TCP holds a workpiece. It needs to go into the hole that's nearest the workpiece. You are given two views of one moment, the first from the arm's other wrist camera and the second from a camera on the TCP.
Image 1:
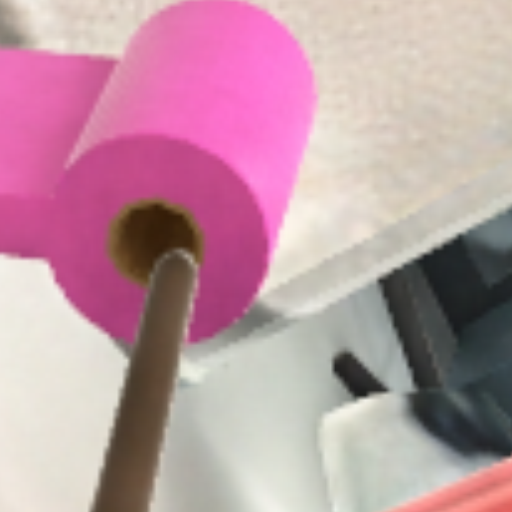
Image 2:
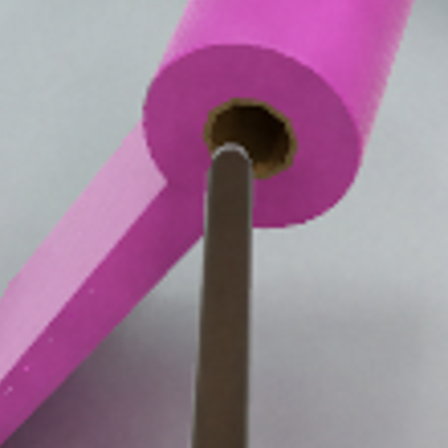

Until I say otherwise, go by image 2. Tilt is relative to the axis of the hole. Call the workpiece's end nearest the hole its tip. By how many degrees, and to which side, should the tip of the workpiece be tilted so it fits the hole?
13.2° to the right
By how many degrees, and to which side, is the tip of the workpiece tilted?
13.2° to the left
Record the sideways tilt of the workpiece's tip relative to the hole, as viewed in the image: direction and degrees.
Left, 13.2°
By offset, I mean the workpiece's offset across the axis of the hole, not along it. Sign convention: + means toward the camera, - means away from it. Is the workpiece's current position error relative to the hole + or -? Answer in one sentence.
The error is +.
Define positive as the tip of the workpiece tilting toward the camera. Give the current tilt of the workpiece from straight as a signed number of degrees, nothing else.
2.4
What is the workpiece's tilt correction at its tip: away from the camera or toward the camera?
The tip needs 2.4° away from the camera.
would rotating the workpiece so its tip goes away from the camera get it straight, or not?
yes
